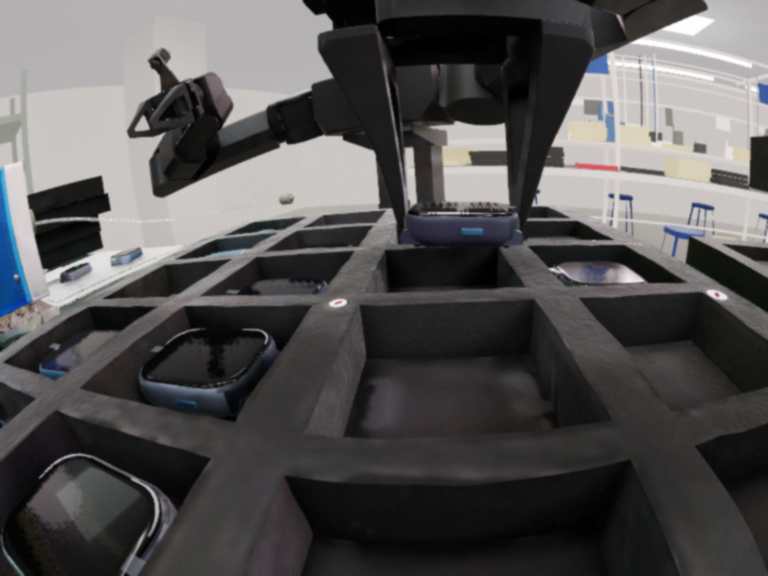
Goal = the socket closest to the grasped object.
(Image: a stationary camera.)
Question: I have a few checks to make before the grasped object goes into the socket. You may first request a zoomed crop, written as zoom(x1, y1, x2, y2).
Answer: zoom(300, 80, 610, 390)
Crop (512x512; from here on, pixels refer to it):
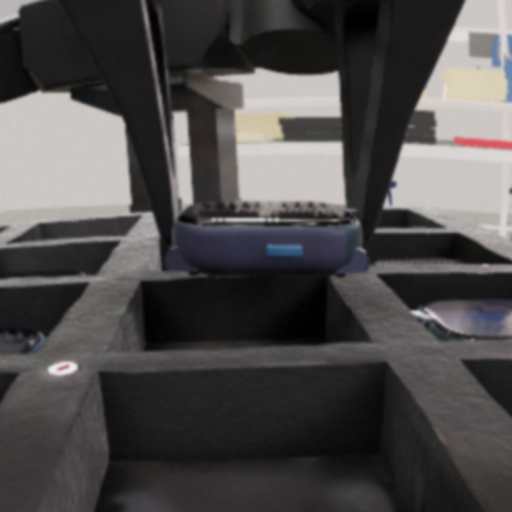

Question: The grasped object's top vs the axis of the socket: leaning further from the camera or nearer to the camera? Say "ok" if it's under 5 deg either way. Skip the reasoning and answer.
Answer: ok

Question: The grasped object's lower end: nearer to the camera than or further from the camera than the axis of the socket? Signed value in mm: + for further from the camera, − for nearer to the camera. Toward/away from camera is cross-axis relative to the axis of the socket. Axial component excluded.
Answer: 1.5

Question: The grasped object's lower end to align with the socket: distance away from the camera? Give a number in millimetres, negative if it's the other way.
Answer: -1.5

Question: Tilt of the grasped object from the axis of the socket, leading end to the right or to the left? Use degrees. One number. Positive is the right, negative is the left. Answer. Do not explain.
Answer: -1
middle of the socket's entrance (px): [236, 306]
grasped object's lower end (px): [266, 264]
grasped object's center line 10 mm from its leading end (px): [266, 226]
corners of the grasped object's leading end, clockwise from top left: [197, 251], [333, 252], [351, 283], [183, 281]
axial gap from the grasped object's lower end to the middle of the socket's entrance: 10.5 mm
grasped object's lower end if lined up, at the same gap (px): [235, 266]
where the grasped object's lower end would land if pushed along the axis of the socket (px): [267, 304]
